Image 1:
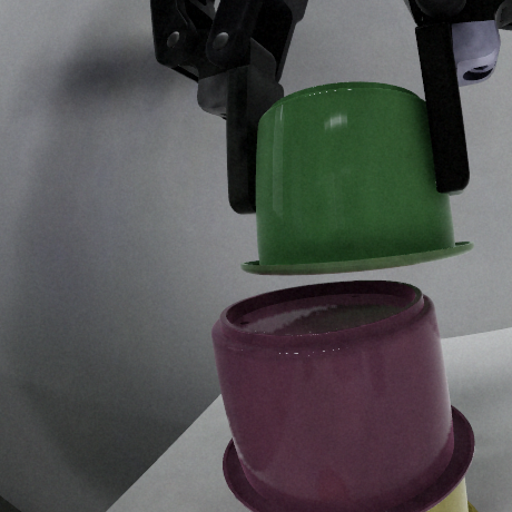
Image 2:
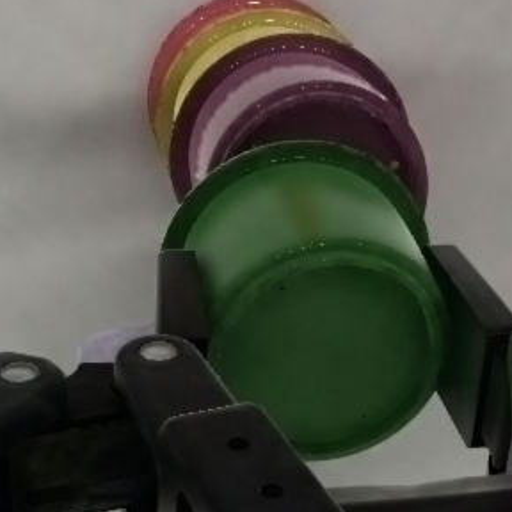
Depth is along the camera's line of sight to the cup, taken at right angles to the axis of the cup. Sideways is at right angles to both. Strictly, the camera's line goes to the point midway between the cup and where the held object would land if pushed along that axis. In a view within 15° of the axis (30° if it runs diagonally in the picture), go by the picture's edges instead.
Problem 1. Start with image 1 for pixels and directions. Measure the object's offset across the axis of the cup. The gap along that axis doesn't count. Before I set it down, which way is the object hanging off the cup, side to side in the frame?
Right
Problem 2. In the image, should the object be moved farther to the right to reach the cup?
No
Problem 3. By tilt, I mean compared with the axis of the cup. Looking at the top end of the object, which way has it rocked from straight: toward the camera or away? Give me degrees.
Away from the camera, 5°
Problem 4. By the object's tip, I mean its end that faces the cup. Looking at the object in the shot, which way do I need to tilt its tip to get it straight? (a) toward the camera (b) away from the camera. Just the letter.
b
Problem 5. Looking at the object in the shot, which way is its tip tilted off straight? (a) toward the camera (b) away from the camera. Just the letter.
a
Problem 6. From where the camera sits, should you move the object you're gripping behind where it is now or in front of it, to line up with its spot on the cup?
In front
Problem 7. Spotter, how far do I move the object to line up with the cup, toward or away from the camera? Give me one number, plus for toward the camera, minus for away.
+10.5 mm
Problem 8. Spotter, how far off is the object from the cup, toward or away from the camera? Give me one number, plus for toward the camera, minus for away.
-10.5 mm
